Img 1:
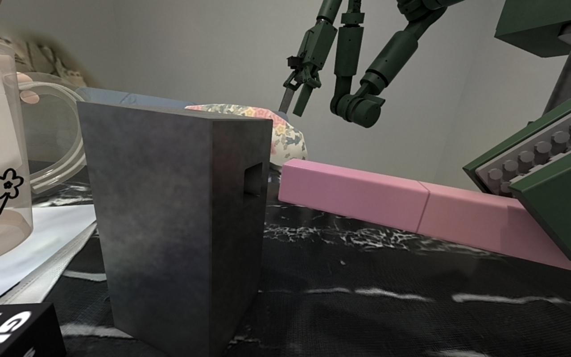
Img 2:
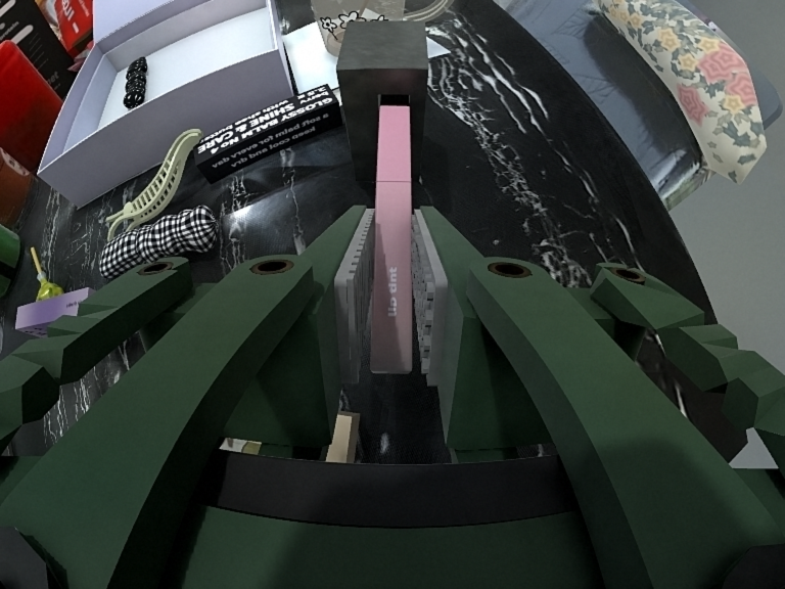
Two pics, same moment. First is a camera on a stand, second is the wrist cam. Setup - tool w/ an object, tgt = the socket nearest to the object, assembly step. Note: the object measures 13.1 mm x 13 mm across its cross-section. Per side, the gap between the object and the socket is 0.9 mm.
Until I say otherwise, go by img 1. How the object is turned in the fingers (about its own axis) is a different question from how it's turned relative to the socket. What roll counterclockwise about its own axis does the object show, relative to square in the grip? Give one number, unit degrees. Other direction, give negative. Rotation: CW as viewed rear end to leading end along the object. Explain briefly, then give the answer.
Across its leading end, its midline runs from (283, 194) to (287, 160)
Square in the fingers, that would run from (283, 194) to (287, 160)
So it's rolled about 0°
=> 0

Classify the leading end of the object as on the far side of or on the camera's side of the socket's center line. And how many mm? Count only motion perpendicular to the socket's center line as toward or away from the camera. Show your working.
Img 1: leading end at (285, 177), socket at (253, 184)
Img 2: leading end at (394, 115), socket at (393, 105)
Let g be the gap along the axis, d the offset away from img 1's camera, and s the offset downward in img 1
s ≈ -4.7 mm
In img 1 it looks 10.7 mm out along the axis: 0.92 g + 0.4 d + 0.01 s = 10.7
In img 2 it looks 0.5 mm across the axis (right is positive): 0.95 d - 0.3 s = 0.5
Solving: g = 12.1 mm, d = -1.0 mm
=> Camera's side, 1.0 mm

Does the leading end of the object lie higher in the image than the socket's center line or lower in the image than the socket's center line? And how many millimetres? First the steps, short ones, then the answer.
Leading end at (285, 177), socket at (253, 184)
Gap along the axis ≈ 12.1 mm
Pushed straight in, it lands at (254, 171)
Its miss has a component of 12.5 px up in the image
Scale that way ≈ 2.67 px/mm
Offset = 12.5 / 2.67 = 4.7 mm
=> Higher, 4.7 mm

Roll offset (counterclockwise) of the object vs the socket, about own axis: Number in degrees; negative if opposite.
-1

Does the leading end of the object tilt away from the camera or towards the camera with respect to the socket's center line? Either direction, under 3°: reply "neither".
neither

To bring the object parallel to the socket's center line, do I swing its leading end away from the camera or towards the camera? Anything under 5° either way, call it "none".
none
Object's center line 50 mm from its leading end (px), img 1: (443, 211)
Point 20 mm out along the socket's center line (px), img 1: (304, 195)
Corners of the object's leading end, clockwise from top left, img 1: (281, 163), (292, 157), (288, 189), (277, 200)
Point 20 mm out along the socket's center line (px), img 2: (392, 134)
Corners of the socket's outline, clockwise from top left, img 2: (377, 94), (409, 94), (408, 116), (379, 116)
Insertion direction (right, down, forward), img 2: [0.03, -0.96, 0.29]
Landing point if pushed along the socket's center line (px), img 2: (395, 98)
